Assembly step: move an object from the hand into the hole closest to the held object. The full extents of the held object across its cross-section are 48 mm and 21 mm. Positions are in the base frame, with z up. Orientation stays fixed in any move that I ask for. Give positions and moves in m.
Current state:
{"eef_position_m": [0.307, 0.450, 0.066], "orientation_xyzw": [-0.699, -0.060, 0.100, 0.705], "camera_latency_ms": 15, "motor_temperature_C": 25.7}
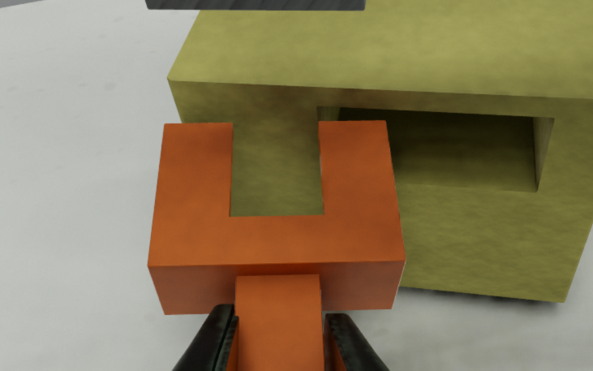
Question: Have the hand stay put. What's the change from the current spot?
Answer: [0.000, 0.000, 0.000]
